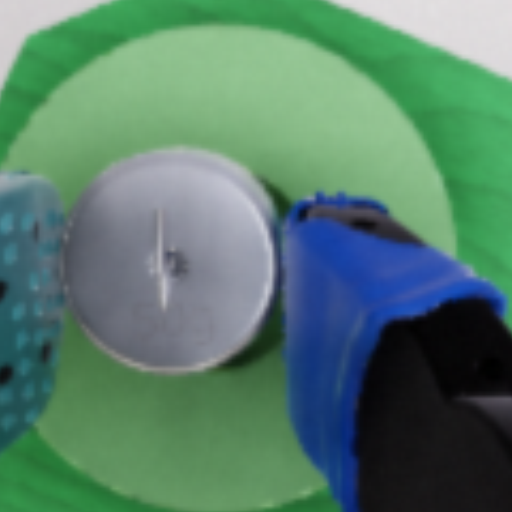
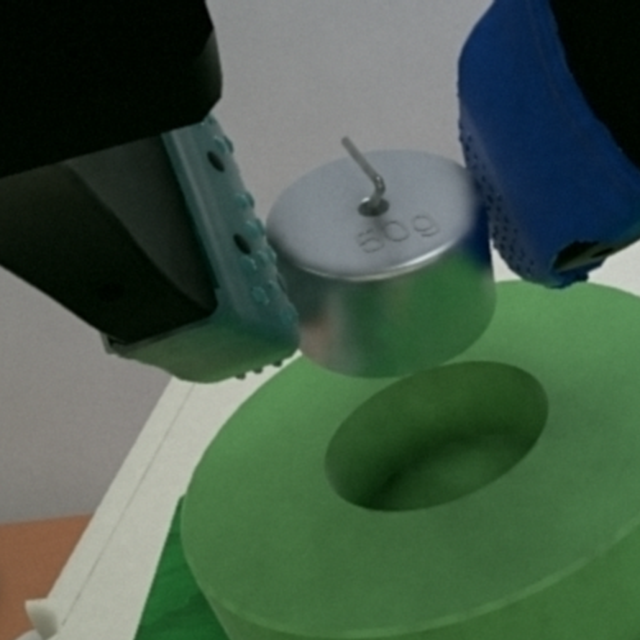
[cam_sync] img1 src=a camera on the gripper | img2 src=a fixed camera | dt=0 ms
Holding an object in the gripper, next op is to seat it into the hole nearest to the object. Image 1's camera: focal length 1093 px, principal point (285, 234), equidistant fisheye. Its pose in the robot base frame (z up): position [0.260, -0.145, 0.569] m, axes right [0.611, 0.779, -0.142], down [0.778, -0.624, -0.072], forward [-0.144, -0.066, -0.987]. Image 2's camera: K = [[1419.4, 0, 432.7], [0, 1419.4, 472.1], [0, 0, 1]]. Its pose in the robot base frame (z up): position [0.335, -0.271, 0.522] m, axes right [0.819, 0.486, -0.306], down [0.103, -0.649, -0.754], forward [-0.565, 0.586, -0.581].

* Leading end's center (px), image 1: (182, 249)
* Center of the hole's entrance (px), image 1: (205, 266)
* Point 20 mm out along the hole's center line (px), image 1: (169, 259)
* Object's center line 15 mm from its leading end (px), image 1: (167, 266)
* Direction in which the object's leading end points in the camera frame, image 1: [0.01, -0.11, 0.99]
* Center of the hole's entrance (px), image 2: (434, 432)
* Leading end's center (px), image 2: (392, 312)
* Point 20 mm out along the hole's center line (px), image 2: (381, 298)
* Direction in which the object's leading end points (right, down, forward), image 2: [0.12, 0.70, 0.70]
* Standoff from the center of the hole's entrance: 16.9 mm
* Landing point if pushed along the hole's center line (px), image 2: (436, 424)
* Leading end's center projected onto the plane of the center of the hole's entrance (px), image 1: (211, 256)
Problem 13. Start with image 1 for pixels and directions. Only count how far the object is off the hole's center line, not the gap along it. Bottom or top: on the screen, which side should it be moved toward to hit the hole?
bottom
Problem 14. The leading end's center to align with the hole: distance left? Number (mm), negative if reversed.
+0.8
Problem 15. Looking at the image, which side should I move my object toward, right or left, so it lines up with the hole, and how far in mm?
Left, 0.8 mm
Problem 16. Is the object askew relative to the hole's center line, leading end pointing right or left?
Left
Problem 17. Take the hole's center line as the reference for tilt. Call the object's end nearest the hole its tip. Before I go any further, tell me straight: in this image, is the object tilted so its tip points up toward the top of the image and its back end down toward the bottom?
Yes
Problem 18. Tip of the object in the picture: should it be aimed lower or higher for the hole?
lower
